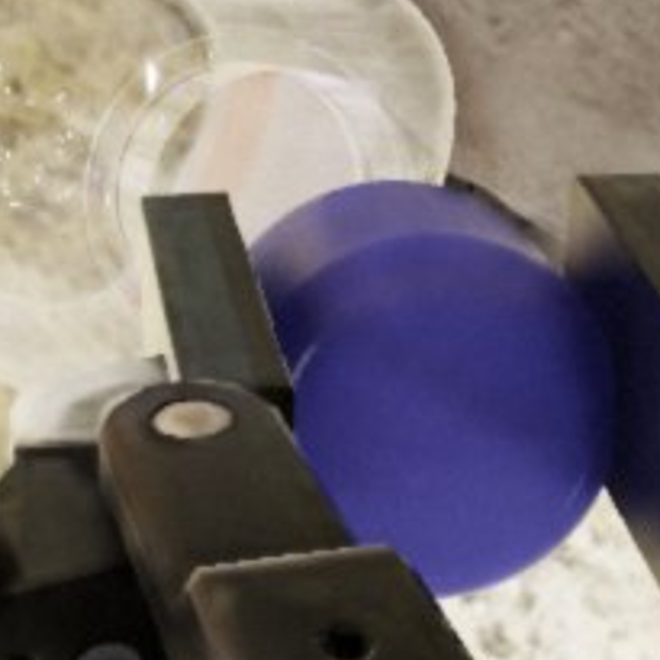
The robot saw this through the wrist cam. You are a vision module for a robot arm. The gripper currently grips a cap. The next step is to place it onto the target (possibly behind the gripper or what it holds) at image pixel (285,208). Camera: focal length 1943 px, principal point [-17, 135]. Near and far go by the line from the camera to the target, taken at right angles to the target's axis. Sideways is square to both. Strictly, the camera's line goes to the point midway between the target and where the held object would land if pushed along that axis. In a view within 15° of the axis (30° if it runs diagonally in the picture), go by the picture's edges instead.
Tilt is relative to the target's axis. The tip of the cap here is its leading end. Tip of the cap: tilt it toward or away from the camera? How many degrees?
Toward, 2.4°

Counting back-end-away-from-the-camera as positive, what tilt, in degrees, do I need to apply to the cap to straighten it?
2.4 degrees

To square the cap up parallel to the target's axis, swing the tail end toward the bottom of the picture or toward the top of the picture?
up

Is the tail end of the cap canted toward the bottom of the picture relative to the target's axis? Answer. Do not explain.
yes

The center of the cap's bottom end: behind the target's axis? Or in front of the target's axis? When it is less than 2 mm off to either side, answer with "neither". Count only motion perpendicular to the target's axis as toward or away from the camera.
behind

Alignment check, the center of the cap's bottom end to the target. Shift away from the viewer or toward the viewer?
toward

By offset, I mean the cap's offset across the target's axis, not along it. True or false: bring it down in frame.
False

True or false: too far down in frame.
True

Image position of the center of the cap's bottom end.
[385, 352]

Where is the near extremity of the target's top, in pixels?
[161, 148]

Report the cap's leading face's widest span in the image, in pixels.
361 px

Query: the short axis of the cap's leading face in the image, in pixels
335 px

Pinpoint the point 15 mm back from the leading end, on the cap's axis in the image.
[423, 414]

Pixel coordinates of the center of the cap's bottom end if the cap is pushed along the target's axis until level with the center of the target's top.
[354, 335]

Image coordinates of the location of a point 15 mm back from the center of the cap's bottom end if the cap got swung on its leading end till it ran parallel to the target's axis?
[446, 386]

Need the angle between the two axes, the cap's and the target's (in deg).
11.0°
